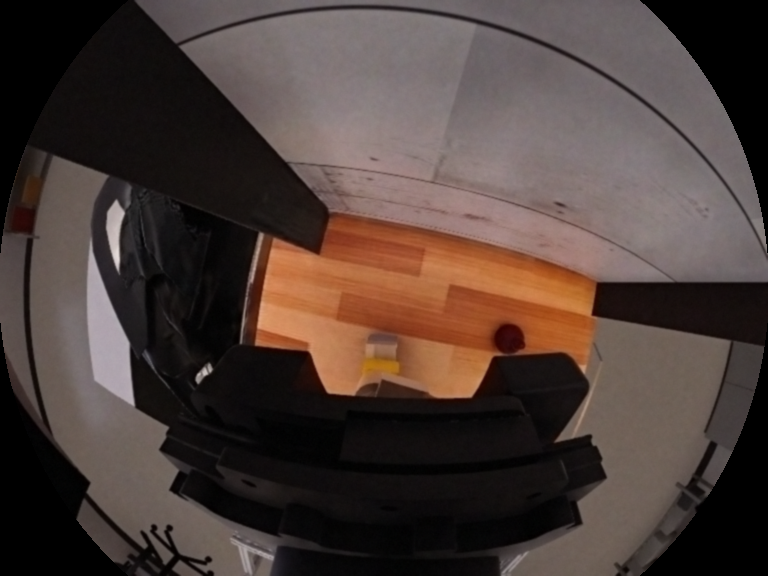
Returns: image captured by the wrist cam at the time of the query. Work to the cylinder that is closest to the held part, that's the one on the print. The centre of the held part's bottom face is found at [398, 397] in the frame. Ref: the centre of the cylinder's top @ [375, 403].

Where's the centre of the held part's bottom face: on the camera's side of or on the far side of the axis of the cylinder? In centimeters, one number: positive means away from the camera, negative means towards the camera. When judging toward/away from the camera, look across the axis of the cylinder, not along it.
-0.73
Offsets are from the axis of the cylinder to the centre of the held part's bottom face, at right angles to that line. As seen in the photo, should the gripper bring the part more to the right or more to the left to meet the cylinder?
It should bring it more to the left.
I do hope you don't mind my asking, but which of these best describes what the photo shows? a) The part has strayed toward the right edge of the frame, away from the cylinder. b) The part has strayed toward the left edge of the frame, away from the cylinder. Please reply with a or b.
a
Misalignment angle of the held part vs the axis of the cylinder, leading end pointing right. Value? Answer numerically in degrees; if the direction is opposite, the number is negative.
1
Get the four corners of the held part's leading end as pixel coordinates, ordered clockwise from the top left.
[383, 370], [427, 384], [412, 421], [369, 409]
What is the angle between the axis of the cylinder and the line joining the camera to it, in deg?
26
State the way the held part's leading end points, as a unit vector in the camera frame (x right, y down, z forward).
[0.06, -0.01, 1.00]
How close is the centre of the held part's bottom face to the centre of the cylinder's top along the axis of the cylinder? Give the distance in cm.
0.32 cm
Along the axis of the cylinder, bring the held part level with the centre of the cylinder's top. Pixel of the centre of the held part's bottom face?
[398, 395]
